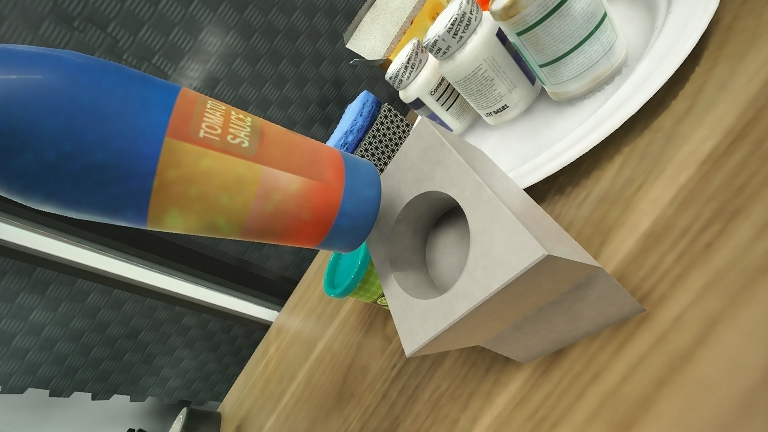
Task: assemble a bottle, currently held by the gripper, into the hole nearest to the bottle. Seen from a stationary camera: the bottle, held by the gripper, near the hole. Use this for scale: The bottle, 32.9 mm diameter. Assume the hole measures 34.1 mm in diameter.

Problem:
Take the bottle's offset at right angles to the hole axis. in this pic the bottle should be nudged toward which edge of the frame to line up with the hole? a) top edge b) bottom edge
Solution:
b
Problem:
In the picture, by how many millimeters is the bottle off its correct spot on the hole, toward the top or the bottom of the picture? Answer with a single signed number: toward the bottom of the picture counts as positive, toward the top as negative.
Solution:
-7 mm
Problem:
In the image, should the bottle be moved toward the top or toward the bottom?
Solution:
Bottom
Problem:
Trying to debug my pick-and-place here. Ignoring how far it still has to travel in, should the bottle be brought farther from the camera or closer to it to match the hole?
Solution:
Closer
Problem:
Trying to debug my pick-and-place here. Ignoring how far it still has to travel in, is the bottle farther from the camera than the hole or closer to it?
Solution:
Farther
